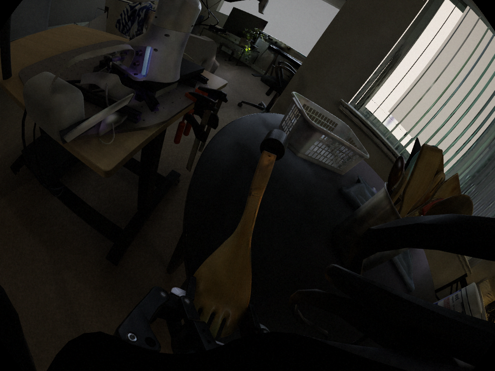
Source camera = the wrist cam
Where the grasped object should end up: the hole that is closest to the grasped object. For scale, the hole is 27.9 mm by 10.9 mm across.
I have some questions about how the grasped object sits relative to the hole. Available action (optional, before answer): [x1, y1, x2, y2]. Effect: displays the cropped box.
[220, 110, 320, 210]
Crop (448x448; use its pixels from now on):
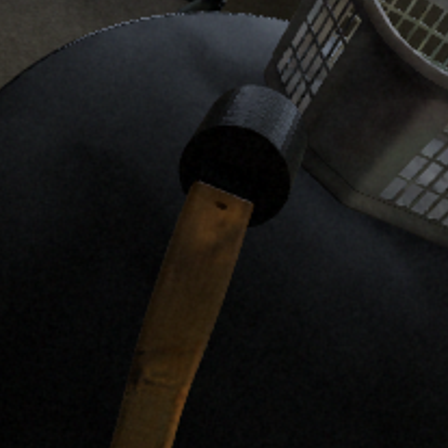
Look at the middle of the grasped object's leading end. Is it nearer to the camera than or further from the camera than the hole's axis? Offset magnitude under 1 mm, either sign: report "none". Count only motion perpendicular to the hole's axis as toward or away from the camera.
further
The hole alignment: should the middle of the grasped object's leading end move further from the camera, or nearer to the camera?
nearer
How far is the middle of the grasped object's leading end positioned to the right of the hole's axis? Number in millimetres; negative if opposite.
-1
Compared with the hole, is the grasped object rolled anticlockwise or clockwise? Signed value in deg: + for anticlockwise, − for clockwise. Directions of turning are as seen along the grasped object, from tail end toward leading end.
-2
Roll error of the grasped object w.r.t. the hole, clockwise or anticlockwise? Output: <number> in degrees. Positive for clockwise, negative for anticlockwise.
2
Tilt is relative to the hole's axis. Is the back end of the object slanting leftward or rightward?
It slants rightward.
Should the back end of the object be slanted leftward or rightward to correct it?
It should be slanted leftward.
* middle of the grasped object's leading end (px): (221, 197)
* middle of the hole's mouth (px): (233, 178)
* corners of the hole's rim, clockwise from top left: (205, 153), (270, 181), (261, 202), (197, 175)
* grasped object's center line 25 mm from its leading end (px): (211, 229)
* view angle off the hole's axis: 29°
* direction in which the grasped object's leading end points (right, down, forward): [0.25, -0.61, 0.75]
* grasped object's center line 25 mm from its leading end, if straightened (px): (206, 227)
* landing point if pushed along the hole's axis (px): (223, 193)
